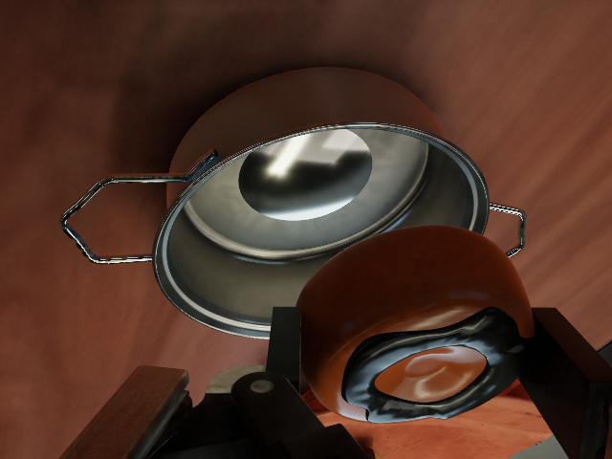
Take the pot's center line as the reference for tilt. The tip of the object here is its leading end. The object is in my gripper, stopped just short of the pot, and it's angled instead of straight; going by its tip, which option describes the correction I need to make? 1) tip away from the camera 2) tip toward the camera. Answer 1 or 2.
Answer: 2
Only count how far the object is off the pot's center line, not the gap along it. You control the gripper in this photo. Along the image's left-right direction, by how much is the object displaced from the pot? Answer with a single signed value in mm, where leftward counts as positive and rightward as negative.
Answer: -16.9 mm
